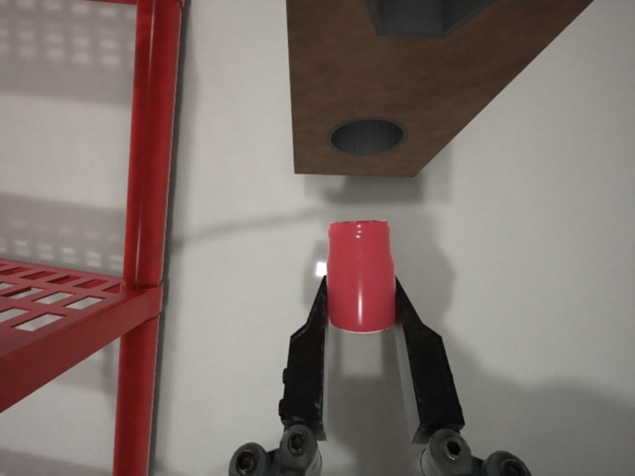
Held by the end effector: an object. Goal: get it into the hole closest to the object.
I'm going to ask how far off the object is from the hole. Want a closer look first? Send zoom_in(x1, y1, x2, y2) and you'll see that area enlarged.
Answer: zoom_in(210, 60, 540, 390)
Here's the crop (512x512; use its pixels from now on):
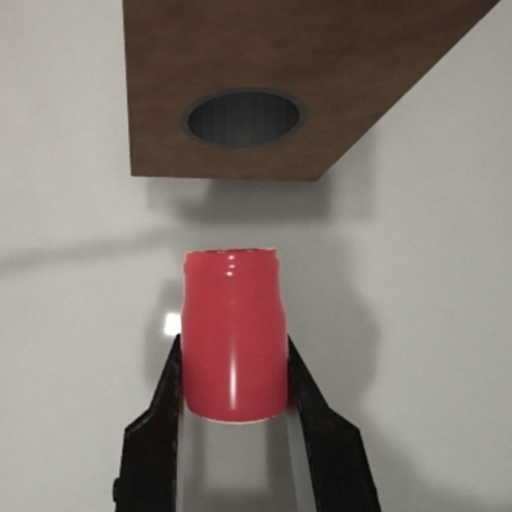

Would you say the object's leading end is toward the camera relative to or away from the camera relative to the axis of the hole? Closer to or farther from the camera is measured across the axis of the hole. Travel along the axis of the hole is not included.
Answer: Away

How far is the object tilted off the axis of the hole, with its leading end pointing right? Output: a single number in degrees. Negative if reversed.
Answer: -1

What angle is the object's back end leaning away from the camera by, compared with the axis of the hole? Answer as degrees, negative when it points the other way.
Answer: +14

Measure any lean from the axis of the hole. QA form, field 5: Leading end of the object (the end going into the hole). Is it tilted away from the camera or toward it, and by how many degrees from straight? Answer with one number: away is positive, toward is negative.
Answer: -14°

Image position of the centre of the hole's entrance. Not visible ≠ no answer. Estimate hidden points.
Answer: [242, 121]

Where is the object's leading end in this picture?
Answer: [230, 250]

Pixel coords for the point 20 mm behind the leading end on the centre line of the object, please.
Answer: [233, 326]

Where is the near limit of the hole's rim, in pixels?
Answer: [243, 92]

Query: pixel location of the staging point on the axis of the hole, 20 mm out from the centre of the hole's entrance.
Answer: [244, 195]

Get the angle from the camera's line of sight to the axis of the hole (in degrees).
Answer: 63

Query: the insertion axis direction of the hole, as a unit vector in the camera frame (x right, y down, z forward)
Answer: [0.01, -0.99, 0.17]

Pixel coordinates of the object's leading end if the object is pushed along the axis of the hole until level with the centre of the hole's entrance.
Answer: [228, 128]

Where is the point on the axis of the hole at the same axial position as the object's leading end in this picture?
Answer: [245, 247]

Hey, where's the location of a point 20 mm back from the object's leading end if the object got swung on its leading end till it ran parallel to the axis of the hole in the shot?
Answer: [231, 328]

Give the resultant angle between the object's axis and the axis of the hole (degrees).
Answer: 14
